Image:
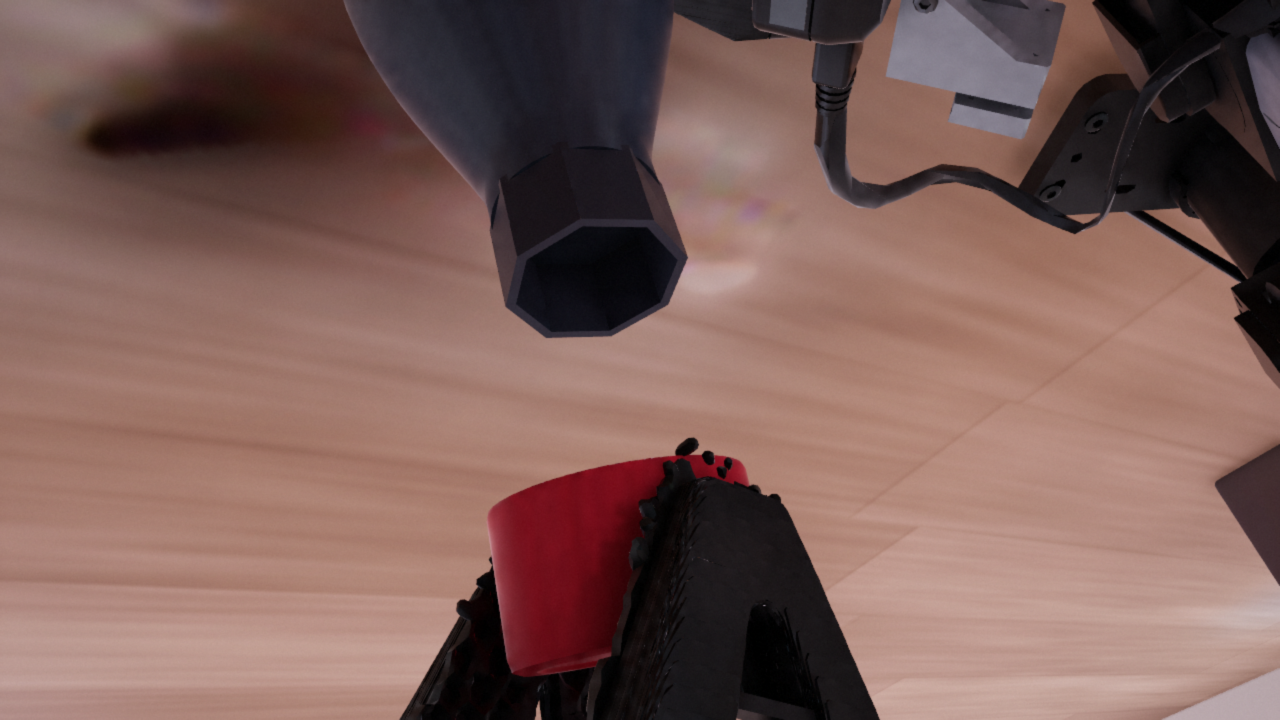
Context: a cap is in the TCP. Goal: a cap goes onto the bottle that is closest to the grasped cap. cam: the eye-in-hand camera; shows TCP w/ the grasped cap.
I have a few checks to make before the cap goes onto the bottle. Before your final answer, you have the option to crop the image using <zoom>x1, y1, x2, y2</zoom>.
<zoom>370, 100, 880, 610</zoom>
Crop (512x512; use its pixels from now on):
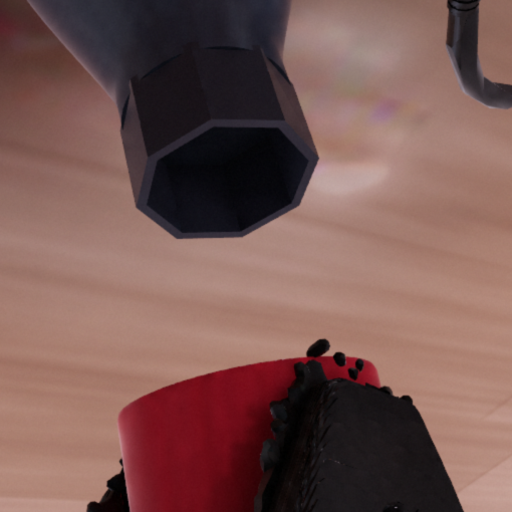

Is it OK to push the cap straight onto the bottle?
Not yet. Tilt the cap's tail end 4° to the right and 16° toward the viewer, pivoting on its leading end. Shift the cap 4.6 mm to the right. Then slide it straight on.
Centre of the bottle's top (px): (227, 182)
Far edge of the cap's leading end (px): (257, 415)
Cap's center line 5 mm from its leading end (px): (255, 434)
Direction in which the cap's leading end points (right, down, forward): [-0.19, -0.93, 0.32]
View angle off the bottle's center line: 50°
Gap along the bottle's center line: 33.1 mm
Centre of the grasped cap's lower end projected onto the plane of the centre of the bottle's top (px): (195, 190)
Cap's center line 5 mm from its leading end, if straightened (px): (256, 430)
